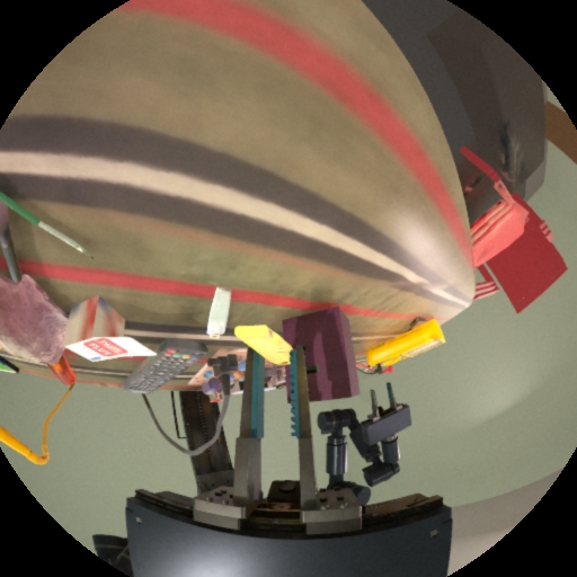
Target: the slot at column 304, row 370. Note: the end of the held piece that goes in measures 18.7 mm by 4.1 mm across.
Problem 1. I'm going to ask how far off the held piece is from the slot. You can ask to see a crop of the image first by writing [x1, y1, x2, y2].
[190, 320, 330, 460]
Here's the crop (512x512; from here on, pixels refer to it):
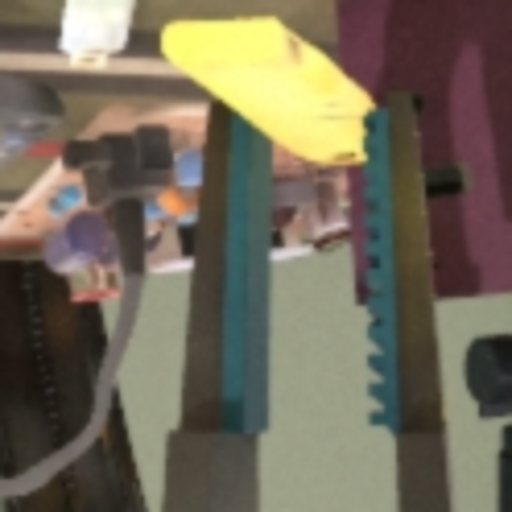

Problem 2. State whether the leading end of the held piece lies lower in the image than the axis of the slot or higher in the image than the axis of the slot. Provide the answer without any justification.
Higher

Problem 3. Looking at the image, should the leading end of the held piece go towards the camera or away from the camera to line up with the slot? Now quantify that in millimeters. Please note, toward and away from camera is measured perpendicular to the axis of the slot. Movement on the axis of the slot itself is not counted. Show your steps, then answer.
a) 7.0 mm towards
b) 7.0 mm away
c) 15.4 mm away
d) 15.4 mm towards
Leading end at [355, 153], slot at [419, 184]
Gap along the axis ≈ 19.9 mm
Pushed straight in, it lands at [394, 162]
Its miss has a component of 28.6 px away from the camera
Scale that way ≈ 4.1 px/mm
Offset = 28.6 / 4.1 = 7.0 mm
Final answer: a

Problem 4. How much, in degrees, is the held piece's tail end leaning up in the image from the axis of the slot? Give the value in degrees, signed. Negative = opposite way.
5

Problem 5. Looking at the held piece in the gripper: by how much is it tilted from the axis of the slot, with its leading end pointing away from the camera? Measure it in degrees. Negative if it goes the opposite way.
17
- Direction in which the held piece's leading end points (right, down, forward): [0.15, 0.44, 0.88]
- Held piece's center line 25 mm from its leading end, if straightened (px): [293, 138]
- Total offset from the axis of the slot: 7.9 mm
